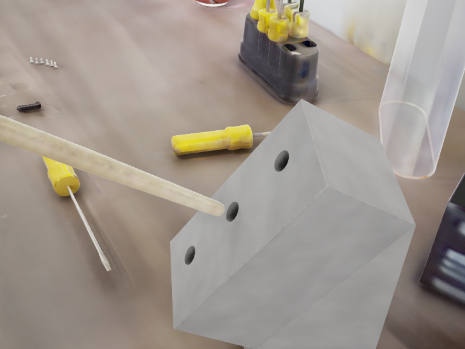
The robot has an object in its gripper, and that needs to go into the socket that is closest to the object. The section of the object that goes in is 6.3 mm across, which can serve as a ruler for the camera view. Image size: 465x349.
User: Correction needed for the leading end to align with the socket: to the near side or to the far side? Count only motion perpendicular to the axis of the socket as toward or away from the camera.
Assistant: Far side

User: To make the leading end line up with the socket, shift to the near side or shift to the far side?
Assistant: Far side

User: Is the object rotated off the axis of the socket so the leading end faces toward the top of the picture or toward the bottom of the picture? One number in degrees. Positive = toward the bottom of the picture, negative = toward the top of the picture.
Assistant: 0

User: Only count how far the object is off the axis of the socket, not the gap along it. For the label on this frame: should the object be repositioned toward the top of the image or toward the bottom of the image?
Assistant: Top

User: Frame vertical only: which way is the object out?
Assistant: Toward the bottom

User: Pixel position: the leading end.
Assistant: [222, 211]

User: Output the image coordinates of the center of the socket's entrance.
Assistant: [232, 211]

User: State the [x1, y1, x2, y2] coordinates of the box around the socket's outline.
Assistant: [226, 201, 238, 221]

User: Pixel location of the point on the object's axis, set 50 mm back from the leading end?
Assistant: [101, 165]

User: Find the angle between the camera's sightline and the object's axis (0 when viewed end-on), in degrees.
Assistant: 62°

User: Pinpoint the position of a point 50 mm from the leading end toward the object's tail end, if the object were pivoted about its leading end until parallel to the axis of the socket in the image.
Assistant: [102, 165]

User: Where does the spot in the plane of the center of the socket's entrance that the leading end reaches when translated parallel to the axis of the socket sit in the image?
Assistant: [236, 216]
